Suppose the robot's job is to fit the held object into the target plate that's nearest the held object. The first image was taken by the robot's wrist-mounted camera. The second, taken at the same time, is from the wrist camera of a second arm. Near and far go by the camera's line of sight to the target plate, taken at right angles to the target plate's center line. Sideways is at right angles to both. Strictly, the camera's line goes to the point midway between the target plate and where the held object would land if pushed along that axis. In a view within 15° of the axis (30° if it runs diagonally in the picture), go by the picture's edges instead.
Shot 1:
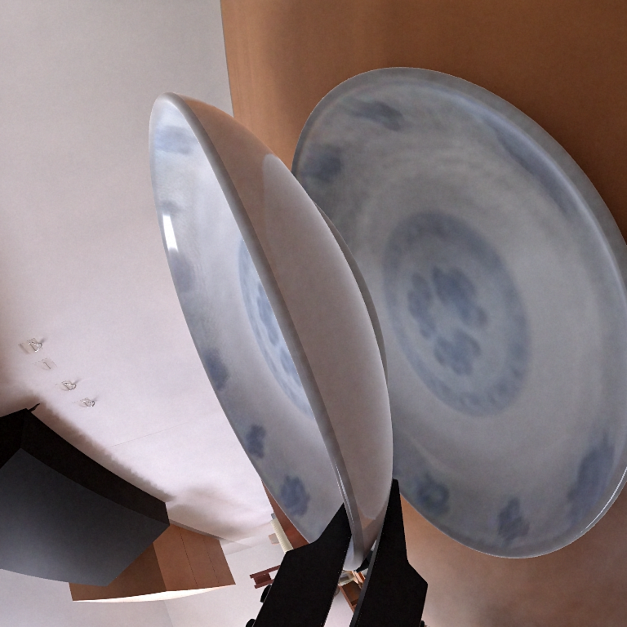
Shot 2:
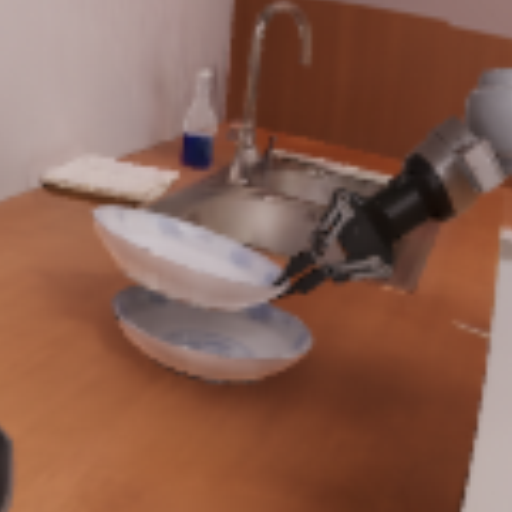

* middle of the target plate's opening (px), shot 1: (381, 347)
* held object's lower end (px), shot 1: (292, 317)
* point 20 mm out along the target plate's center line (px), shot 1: (338, 366)
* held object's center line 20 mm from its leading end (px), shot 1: (254, 333)
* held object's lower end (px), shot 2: (179, 284)
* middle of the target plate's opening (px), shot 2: (212, 317)
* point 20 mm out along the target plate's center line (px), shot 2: (216, 297)
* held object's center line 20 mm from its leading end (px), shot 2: (185, 264)
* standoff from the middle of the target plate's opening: 24 mm
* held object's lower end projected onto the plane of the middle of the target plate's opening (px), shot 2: (175, 308)
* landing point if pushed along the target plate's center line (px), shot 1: (338, 301)
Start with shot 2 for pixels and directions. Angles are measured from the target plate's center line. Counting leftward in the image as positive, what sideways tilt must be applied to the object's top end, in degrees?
9°
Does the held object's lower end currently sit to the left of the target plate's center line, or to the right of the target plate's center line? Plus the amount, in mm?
37 mm left
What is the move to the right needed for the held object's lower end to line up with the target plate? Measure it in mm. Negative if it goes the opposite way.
37
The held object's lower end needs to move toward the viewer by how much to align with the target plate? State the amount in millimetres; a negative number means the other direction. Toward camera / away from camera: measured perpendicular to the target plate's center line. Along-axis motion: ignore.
5
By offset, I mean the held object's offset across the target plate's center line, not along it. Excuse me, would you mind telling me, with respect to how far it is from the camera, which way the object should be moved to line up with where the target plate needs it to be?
Nearer the camera
